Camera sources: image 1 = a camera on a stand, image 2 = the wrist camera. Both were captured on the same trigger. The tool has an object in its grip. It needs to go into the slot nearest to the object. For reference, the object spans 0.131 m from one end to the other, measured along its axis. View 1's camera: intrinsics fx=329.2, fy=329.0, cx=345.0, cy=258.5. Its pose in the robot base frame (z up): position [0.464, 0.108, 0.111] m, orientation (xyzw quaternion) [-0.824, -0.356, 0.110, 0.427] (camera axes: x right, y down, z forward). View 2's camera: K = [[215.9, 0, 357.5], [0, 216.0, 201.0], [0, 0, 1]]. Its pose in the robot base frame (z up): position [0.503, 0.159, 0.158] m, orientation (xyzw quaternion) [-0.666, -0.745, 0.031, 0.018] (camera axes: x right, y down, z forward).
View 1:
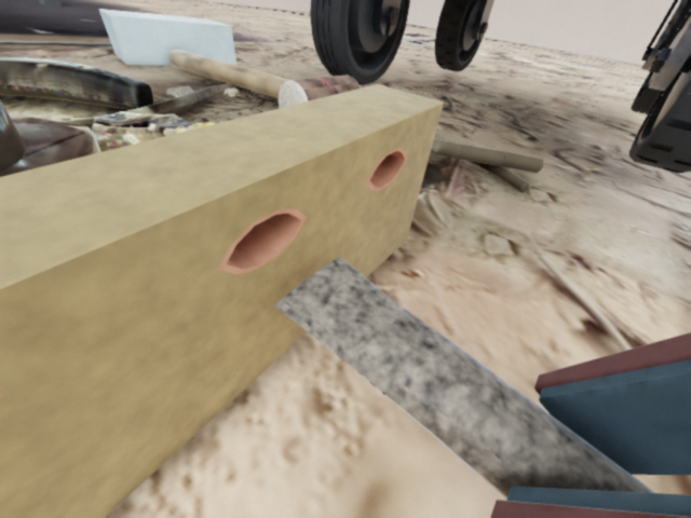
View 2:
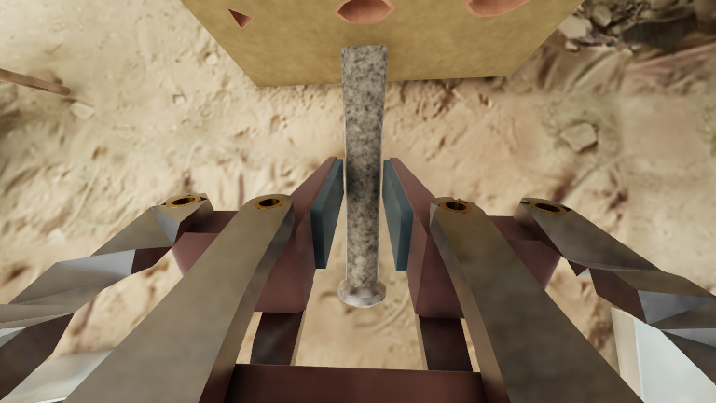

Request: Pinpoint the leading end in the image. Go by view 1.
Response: (309, 278)
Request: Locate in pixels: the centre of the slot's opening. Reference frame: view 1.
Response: (267, 240)
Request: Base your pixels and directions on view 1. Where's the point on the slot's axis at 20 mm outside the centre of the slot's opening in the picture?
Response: (326, 275)
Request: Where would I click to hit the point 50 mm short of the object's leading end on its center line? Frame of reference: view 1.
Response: (489, 423)
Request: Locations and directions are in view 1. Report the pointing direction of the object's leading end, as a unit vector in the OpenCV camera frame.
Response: [-0.76, -0.57, 0.32]
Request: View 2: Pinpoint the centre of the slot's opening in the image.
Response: (364, 10)
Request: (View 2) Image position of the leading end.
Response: (364, 46)
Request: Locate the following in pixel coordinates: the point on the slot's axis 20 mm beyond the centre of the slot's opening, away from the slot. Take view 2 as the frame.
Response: (364, 49)
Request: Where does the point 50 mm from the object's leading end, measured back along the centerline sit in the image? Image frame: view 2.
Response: (363, 149)
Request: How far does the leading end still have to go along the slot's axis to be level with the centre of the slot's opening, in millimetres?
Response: 15.1 mm
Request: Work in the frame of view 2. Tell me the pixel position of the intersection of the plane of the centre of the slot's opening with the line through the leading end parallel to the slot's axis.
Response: (364, 18)
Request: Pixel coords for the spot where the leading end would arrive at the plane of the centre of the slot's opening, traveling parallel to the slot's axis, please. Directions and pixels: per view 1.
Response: (267, 252)
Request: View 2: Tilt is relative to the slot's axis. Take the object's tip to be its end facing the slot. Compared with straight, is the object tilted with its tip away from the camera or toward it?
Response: It's tilted with its tip toward the camera.
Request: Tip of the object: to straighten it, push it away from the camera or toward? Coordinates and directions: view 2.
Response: Away
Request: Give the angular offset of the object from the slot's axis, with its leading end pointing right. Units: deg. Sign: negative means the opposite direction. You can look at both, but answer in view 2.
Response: 0.9
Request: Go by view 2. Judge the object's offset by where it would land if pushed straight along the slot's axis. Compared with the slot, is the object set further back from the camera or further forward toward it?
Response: Further back
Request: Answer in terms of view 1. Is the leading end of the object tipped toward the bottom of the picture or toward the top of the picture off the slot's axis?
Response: up
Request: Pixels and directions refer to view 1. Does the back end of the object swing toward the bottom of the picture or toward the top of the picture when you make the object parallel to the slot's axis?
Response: up
